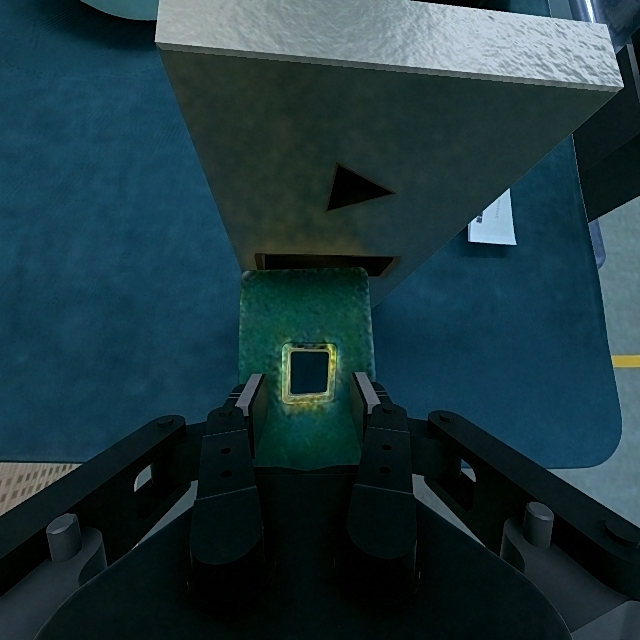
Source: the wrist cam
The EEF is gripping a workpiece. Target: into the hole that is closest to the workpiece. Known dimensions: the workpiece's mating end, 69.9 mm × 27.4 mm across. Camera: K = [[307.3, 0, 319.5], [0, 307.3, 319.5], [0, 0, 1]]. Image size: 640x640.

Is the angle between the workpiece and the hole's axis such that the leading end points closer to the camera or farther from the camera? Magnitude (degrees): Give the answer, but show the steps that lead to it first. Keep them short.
If it were straight, the workpiece would be seen about 70° from end-on
It's seen about 73° from end-on
Its rear end leans 73 - 70 = 3° farther from the camera, so its leading end points closer to the camera
Final answer: closer, 3°
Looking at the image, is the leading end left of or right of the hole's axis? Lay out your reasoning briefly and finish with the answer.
Leading end at [305, 274], hole at [326, 266]
Gap along the axis ≈ 4.2 mm
Pushed straight in, it lands at [305, 268]
Its miss has a component of 21.0 px left
Scale that way ≈ 1.71 px/mm
Offset = 21.0 / 1.71 = 12.3 mm
Final answer: left
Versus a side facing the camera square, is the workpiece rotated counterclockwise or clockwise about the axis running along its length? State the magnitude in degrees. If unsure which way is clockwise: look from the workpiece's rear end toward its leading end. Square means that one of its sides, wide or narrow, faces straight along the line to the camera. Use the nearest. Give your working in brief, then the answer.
Across its leading end, its midline runs from [248, 276] to [361, 273]
Square to the camera, that would run from [248, 275] to [361, 273]
So it's rolled about 1° counterclockwise
Final answer: counterclockwise, 1°
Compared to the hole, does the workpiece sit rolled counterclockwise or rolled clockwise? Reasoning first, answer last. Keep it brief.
Across its leading end, its midline runs from [248, 276] to [361, 273]
Matched to the hole, that would run from [247, 274] to [360, 275]
So it's rolled about 5° counterclockwise
Final answer: counterclockwise
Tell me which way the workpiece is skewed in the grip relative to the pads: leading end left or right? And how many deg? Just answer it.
left, 1°
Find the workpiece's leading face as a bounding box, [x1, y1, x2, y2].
[243, 265, 365, 282]
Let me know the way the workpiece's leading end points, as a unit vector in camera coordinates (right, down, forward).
[-0.03, -0.99, 0.16]
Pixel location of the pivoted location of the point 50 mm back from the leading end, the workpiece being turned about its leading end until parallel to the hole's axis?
[307, 360]
